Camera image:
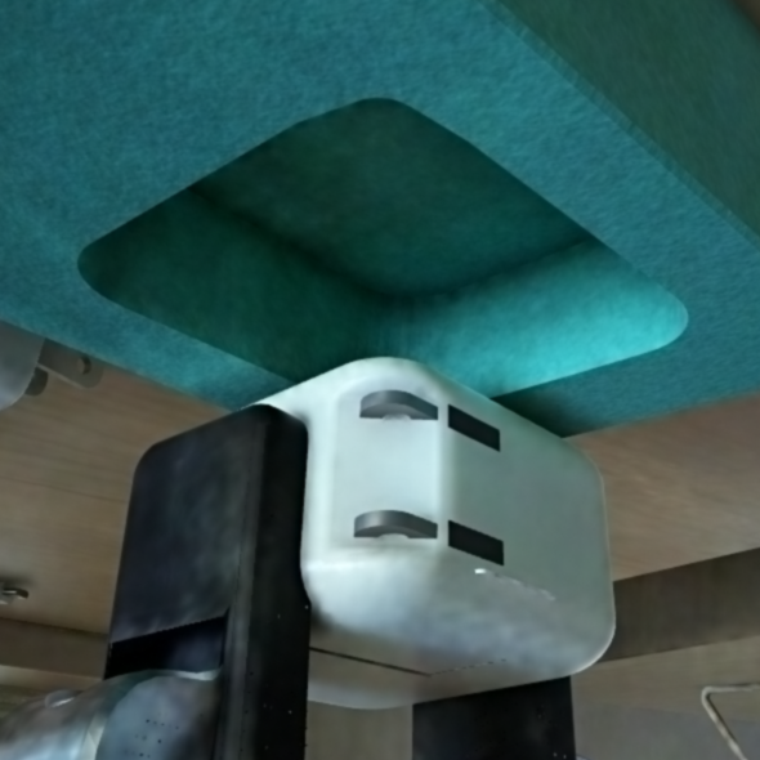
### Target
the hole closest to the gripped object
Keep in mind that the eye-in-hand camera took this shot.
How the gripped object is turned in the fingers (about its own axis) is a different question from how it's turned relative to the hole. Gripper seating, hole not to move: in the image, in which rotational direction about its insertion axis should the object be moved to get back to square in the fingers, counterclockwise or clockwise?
Clockwise
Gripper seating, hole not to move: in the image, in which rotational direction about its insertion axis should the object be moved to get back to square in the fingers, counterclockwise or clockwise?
Clockwise
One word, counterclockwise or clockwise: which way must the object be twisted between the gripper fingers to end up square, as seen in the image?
clockwise
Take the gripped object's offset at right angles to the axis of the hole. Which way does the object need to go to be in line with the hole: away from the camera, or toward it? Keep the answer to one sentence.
It needs to go toward the camera.
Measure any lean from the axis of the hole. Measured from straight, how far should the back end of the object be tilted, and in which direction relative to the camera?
4°, away from the camera
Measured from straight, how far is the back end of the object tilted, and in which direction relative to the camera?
4°, toward the camera
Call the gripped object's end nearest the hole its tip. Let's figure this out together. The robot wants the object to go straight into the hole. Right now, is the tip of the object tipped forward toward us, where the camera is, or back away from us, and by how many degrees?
Back away from us, 4 degrees.
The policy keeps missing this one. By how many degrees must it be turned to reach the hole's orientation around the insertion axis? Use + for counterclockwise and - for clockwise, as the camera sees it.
3°
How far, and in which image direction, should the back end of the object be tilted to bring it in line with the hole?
4° to the left
